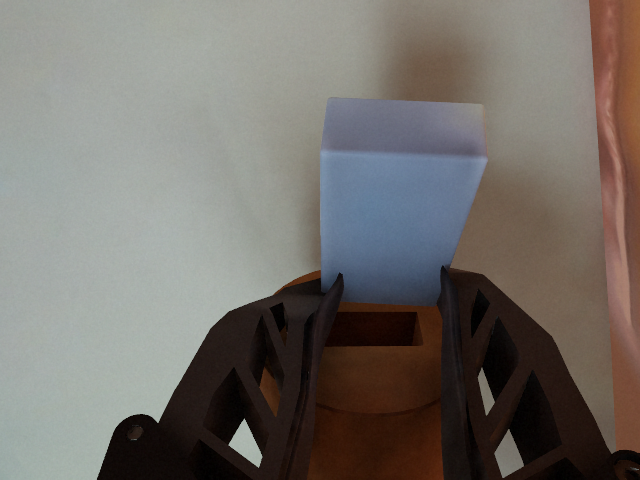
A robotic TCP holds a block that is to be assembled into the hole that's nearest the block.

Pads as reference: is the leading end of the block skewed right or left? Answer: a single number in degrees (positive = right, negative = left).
-1

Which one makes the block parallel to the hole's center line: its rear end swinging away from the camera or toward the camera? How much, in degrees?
Away, 23°

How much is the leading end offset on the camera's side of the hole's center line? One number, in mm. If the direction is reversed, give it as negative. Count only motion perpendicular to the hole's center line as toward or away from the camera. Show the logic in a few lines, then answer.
Leading end at (379, 284), hole at (364, 328)
Gap along the axis ≈ 12.5 mm
Pushed straight in, it lands at (375, 322)
Its miss has a component of 7.3 px away from the camera
Scale that way ≈ 2.52 px/mm
Offset = 7.3 / 2.52 = 2.9 mm
Final answer: -2.9

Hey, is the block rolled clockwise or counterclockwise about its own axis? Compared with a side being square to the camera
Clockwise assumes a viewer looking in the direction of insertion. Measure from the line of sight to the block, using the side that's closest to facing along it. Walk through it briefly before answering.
Across its leading end, its midline runs from (322, 281) to (436, 288)
Square to the camera, that would run from (323, 275) to (436, 294)
So it's rolled about 7° counterclockwise
Final answer: Counterclockwise
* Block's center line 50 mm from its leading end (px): (400, 152)
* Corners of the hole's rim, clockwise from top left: (308, 311), (417, 311), (425, 346), (308, 346)
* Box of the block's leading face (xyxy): [320, 260, 437, 310]
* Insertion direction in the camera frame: [-0.02, 0.84, 0.55]
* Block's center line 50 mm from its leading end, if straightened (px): (398, 94)
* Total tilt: 23°
